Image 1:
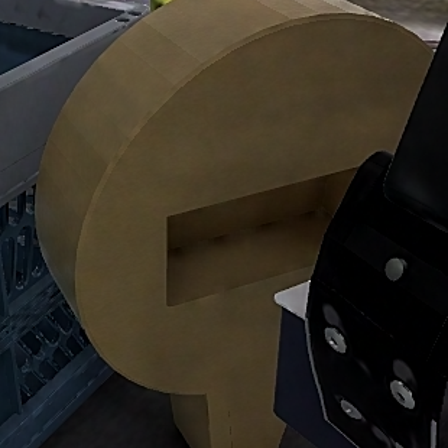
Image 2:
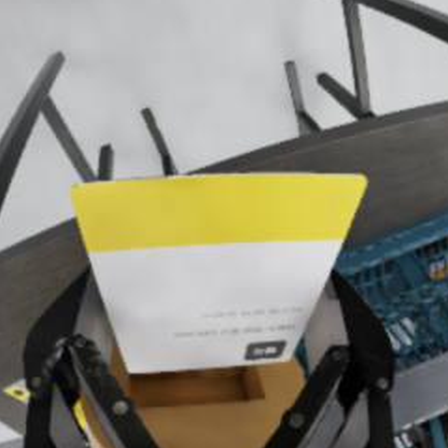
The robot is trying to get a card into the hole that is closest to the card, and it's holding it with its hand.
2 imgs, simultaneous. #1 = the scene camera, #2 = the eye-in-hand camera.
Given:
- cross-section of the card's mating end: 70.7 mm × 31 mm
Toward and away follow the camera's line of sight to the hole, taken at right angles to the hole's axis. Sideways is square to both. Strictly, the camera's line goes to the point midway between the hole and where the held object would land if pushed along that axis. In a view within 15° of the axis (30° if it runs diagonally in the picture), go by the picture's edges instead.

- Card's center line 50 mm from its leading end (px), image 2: (209, 270)
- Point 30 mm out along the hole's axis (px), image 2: (203, 345)
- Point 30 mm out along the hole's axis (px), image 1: (344, 294)
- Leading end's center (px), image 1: (380, 307)
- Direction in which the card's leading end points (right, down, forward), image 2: [-0.02, 0.51, 0.86]
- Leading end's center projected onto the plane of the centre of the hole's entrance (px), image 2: (195, 385)
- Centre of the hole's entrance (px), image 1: (278, 233)

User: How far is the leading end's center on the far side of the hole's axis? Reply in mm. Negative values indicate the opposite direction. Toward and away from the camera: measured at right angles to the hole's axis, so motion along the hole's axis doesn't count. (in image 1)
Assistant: -2.6

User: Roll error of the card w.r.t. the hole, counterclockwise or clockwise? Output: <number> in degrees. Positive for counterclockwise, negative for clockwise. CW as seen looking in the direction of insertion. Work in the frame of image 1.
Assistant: -3

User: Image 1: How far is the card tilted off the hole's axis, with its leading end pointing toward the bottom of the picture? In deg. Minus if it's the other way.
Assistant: +12

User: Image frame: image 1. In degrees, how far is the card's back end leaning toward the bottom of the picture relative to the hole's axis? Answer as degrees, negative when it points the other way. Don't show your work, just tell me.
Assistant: -12
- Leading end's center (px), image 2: (206, 337)
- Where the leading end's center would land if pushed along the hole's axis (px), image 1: (282, 220)
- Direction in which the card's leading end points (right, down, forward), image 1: [-0.47, -0.37, 0.80]
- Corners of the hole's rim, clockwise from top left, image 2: (127, 357), (253, 351), (266, 399), (130, 408)
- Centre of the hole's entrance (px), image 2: (195, 378)
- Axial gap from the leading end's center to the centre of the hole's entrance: 41.5 mm
